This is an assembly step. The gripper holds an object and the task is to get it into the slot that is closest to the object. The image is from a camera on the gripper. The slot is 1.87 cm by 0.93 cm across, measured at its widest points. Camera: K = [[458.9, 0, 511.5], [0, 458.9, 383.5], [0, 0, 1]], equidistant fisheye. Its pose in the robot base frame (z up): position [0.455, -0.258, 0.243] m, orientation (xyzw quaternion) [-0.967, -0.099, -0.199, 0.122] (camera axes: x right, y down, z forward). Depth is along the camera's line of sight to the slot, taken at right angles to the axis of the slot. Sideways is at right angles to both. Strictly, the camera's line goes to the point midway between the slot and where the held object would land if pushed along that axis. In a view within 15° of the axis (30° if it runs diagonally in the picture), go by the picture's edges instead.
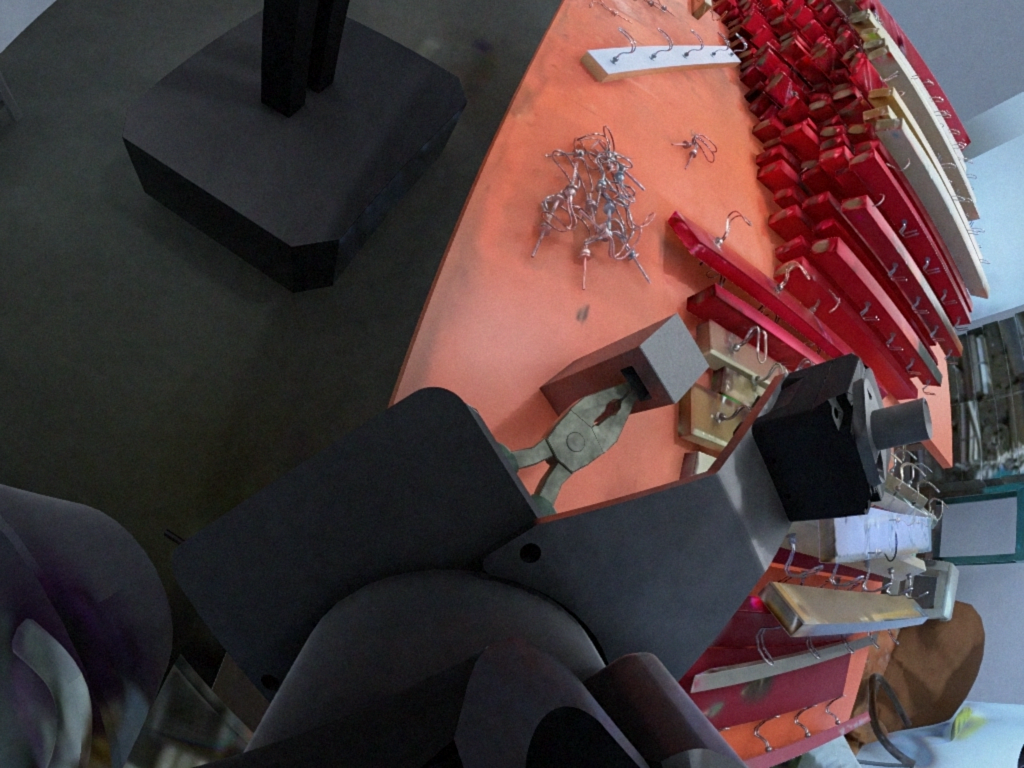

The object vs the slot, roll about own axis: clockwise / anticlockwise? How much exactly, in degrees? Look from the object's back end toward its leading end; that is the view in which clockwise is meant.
Anticlockwise, 8°
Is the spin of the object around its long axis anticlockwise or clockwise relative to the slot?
Anticlockwise
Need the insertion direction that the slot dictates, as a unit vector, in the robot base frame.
[0.68, 0.73, 0.00]
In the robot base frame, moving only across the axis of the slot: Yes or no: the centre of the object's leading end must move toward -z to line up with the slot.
No
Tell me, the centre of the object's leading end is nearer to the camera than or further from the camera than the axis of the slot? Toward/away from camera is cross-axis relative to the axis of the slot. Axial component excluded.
Further
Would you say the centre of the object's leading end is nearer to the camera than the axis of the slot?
No
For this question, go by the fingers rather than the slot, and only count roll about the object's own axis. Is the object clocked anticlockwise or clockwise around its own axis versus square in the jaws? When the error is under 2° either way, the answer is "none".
Anticlockwise
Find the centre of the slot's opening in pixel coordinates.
(636, 384)
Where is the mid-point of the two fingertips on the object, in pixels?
(452, 540)
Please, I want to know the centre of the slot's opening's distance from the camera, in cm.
21.7 cm
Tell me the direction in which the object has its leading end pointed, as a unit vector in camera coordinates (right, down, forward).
[0.72, -0.52, 0.45]
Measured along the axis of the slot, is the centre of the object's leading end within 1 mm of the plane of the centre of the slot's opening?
Yes
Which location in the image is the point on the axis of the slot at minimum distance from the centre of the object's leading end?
(635, 384)
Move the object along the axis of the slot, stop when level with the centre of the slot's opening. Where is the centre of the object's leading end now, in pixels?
(631, 389)
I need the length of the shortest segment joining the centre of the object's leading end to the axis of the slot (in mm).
5.3 mm
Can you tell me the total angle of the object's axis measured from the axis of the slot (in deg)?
1°
